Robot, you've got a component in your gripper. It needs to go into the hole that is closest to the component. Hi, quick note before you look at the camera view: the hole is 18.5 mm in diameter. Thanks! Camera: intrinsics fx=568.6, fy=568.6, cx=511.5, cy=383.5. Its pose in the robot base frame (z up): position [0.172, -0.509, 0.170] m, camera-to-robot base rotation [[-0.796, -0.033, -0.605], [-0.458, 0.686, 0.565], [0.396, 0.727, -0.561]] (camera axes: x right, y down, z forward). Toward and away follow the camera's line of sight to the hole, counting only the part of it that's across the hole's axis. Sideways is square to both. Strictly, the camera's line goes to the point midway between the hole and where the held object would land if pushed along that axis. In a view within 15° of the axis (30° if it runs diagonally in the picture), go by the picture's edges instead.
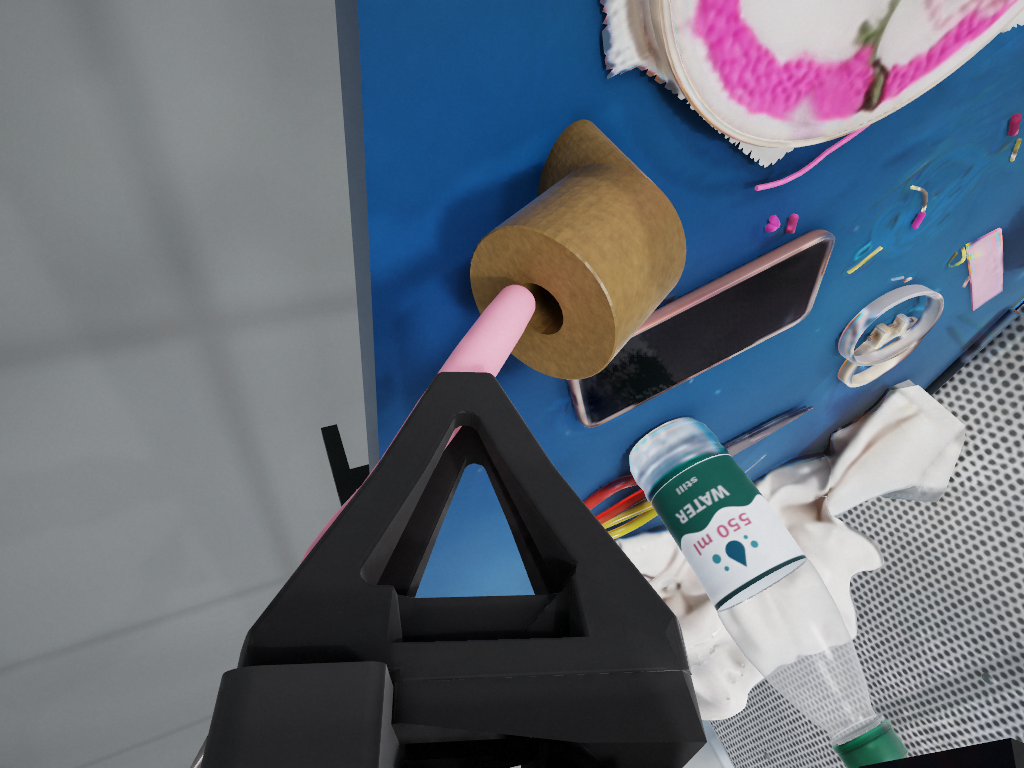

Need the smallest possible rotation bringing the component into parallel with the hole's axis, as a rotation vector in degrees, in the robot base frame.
[-5, 10, 0]

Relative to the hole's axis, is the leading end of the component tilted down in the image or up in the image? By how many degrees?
up, 10 degrees

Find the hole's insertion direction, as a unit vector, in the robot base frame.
[-0.78, -0.36, -0.51]

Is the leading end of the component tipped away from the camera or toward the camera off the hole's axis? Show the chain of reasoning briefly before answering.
Leading end at (519, 298)
20 mm back along its center line: (490, 340)
If it were straight, that would be at (479, 334)
The difference has a component of 3.5 px toward the camera
At about 2.0 px/mm, that's 3.5 / 2.0 = 1.8 mm
Its back end leans asin(1.8 / 20) = 5° that way, so its leading end points away from the camera
=> away
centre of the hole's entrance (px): (537, 309)
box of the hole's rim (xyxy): [513, 282, 563, 334]
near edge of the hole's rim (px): (553, 296)
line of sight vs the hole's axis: 49 degrees
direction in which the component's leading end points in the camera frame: [0.42, -0.68, 0.60]
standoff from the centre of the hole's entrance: 3.2 mm
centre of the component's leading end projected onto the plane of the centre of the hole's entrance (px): (525, 293)
